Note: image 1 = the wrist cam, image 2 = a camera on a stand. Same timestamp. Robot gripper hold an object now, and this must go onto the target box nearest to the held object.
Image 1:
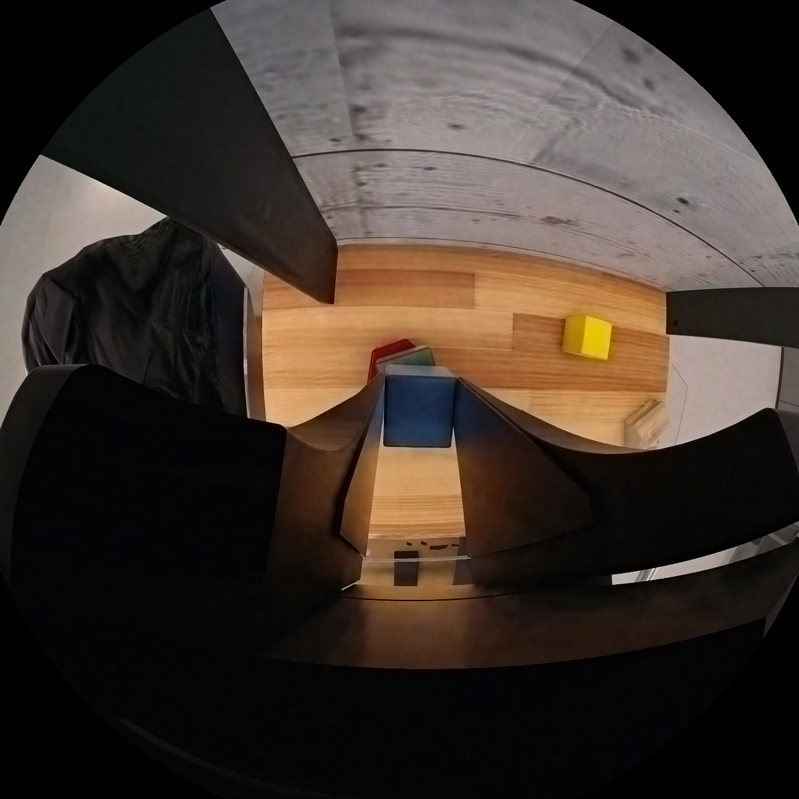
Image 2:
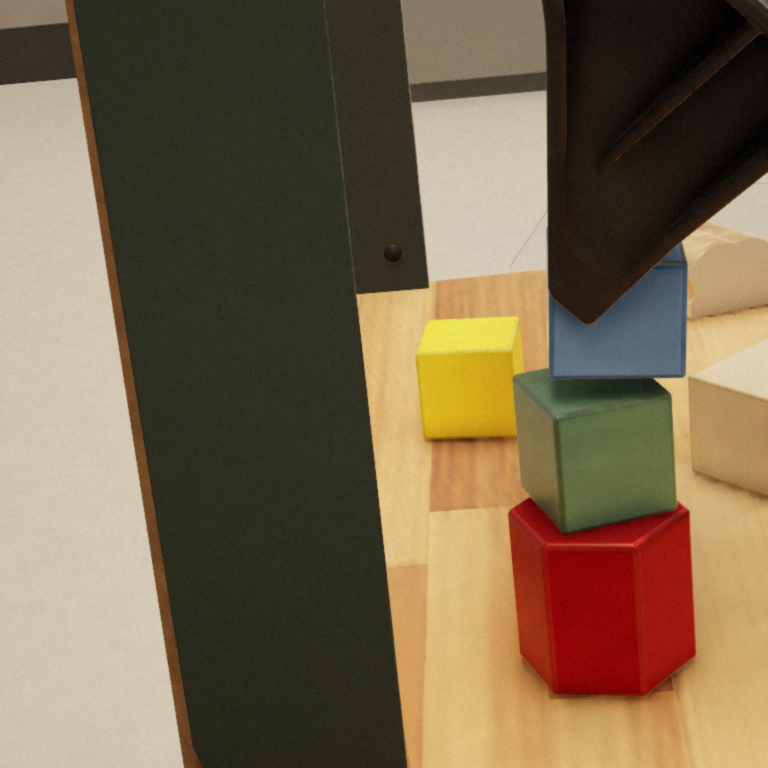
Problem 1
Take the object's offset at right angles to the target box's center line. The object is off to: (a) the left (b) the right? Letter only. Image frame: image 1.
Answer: b
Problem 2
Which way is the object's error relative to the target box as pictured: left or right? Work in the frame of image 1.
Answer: Right
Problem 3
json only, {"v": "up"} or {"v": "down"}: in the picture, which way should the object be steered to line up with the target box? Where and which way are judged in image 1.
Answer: {"v": "up"}
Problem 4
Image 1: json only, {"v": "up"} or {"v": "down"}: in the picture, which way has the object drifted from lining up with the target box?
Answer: {"v": "down"}
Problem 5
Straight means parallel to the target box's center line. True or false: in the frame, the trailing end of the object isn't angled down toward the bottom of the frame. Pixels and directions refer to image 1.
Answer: False
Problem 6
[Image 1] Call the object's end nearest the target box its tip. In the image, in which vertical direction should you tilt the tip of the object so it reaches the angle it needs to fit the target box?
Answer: Down
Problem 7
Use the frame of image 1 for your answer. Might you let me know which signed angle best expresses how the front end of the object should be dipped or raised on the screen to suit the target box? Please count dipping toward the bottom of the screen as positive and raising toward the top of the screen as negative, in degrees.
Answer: +3.8°
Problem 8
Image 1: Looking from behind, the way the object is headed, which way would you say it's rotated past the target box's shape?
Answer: Clockwise.
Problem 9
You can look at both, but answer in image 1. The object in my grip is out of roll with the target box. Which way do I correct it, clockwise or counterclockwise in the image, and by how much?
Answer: Counterclockwise, by 19.3°.
